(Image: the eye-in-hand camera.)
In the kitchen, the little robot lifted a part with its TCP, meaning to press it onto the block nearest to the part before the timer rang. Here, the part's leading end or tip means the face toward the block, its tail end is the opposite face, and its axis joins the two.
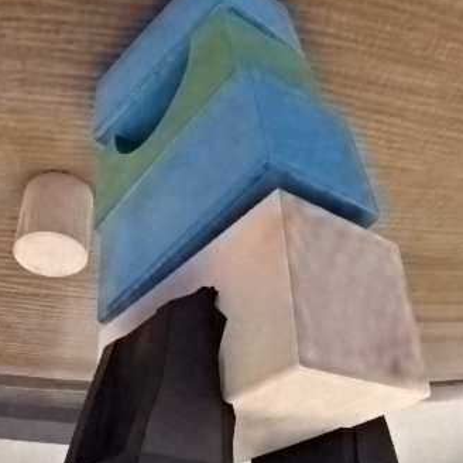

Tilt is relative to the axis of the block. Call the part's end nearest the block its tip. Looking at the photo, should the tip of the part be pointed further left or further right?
It should be pointed further left.
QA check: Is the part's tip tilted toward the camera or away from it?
The tip is tilted 2° toward the camera.
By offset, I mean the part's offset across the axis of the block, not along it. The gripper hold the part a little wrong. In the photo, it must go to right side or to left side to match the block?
Left side
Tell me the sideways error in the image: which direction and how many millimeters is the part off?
Right, 1.3 mm
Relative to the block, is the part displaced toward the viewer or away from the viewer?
Toward the viewer
